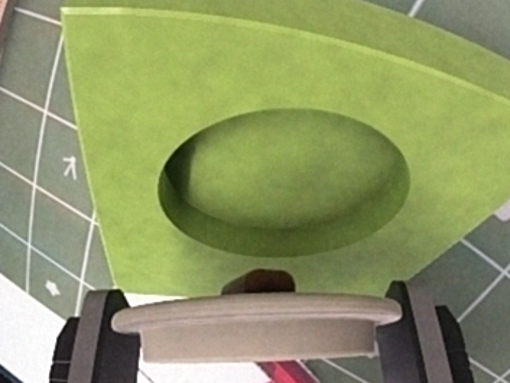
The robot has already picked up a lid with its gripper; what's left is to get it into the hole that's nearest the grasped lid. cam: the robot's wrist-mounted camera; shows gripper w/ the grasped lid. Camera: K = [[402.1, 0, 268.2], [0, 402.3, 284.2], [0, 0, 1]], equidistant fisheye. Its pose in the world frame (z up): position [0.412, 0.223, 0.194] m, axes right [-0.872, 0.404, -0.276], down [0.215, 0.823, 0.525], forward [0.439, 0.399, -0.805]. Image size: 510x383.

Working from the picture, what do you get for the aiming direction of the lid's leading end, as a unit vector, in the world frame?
[-0.09, -0.76, -0.65]
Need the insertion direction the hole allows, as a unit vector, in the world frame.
[0.00, -0.62, -0.79]
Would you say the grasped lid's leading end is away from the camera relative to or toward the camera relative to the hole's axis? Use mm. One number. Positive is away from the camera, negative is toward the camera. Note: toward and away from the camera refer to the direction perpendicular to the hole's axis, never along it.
-3
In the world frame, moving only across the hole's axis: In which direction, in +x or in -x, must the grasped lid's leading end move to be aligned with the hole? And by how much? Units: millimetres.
5 mm -x
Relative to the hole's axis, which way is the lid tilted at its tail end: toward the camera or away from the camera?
away
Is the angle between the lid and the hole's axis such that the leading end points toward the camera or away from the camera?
toward
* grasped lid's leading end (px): (255, 276)
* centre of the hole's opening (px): (285, 201)
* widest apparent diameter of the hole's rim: 252 px
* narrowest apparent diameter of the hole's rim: 148 px
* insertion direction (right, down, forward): [-0.03, -0.92, 0.38]
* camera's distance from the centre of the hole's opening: 10.1 cm
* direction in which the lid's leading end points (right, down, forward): [-0.04, -0.98, 0.18]
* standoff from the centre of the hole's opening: 22 mm
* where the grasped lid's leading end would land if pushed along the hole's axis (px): (254, 194)
